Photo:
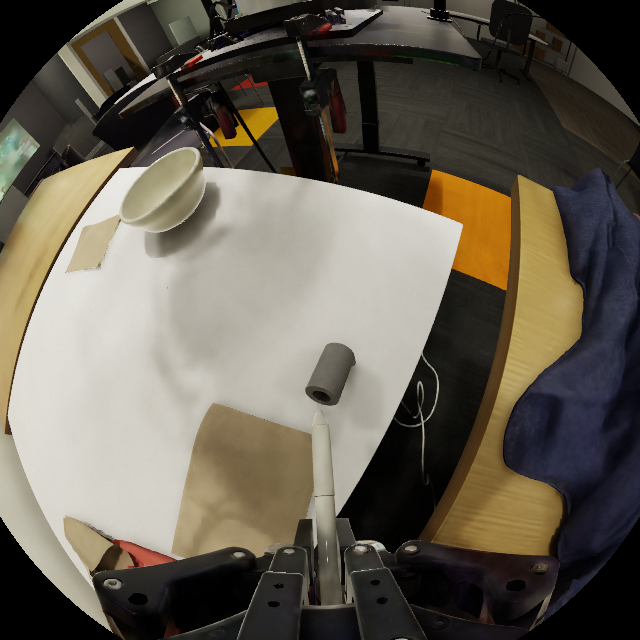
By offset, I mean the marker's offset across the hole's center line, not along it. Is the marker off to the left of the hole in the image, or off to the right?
It's off to the right.
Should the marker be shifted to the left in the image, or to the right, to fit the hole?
It should be shifted to the left.
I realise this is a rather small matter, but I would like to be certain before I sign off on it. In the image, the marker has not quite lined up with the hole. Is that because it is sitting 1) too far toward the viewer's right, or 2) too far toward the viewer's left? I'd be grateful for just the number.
1
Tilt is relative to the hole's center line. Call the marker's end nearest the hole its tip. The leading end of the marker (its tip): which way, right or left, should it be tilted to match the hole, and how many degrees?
Right, 23.0°
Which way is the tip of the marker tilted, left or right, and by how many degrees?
Left, 23.0 degrees
